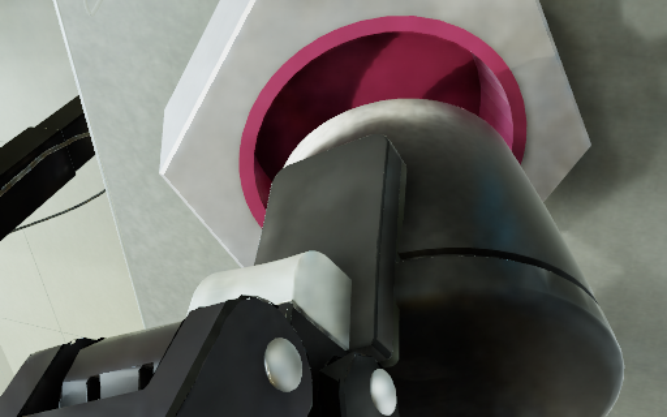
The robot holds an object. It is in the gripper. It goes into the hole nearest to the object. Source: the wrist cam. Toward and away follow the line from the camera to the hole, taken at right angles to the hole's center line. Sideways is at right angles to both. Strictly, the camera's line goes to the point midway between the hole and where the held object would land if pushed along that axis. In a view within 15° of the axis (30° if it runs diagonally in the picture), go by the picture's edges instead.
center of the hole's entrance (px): (386, 159)
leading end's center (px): (395, 194)
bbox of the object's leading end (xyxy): [276, 95, 515, 272]
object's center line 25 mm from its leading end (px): (412, 286)
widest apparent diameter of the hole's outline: 267 px
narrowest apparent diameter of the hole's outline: 223 px
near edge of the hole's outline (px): (335, 46)
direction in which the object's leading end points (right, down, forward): [-0.06, -0.70, 0.72]
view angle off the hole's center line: 33°
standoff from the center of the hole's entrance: 8.6 mm
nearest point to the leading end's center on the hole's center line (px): (395, 180)
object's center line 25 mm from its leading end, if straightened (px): (428, 268)
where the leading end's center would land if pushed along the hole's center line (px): (386, 174)
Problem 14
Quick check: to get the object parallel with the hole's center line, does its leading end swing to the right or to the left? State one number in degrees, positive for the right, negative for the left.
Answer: -9
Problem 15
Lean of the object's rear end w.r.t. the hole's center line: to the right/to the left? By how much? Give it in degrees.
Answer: 9° left
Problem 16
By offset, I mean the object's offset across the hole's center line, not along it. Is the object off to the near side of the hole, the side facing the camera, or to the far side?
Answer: far
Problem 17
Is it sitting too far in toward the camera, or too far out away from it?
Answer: Too far out away from it
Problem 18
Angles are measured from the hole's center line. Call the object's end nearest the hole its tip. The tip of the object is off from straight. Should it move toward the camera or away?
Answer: away
